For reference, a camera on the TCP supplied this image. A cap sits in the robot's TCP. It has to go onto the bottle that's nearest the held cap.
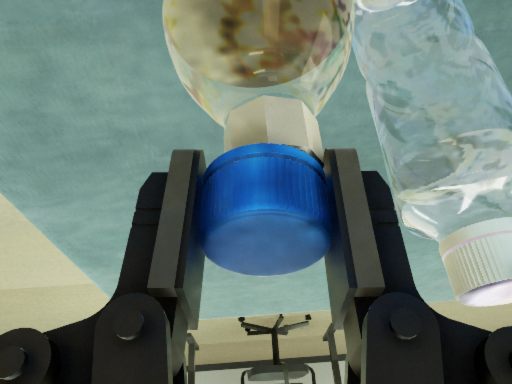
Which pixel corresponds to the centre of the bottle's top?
(274, 173)

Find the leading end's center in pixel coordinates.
(264, 185)

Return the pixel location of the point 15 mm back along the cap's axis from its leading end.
(265, 237)

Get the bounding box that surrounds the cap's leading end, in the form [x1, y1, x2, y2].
[202, 142, 326, 220]

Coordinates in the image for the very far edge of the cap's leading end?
(267, 220)

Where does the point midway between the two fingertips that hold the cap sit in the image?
(264, 191)

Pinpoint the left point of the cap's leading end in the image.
(203, 189)

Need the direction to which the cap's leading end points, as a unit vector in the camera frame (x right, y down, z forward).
[-0.01, -0.79, 0.62]

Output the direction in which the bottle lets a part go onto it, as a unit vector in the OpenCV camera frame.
[-0.07, -0.85, 0.52]

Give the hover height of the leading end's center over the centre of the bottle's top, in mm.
3 mm

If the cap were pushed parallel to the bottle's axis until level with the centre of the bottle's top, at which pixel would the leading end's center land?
(263, 177)

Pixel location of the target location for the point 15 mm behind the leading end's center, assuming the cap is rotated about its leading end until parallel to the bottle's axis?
(269, 240)

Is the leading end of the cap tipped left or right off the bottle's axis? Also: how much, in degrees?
right, 2.9°

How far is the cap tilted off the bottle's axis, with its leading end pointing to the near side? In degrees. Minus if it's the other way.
-7.0

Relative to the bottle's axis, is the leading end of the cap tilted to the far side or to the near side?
far side

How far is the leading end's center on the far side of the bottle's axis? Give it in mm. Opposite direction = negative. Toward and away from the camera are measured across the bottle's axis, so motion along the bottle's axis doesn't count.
1
